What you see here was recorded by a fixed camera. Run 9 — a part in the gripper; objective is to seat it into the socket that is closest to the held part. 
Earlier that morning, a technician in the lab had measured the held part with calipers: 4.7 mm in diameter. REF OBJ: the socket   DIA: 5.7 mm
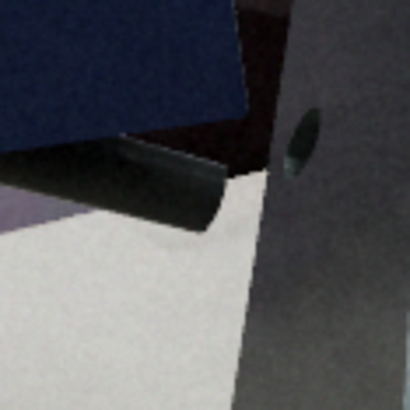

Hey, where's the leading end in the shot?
(211, 199)
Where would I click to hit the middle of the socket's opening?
(302, 143)
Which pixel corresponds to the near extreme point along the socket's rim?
(315, 146)
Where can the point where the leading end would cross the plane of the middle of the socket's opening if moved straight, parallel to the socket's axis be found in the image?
(297, 223)
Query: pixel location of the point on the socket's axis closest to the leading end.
(221, 117)
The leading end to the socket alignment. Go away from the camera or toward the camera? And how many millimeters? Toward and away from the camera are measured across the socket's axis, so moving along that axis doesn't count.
away, 5.3 mm
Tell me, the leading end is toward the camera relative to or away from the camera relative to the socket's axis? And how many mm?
toward, 5.3 mm
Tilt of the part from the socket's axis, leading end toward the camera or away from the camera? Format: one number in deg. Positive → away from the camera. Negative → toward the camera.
1
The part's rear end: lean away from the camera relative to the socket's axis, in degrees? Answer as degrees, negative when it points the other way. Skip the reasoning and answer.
-1
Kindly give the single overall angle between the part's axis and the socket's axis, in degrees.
1°
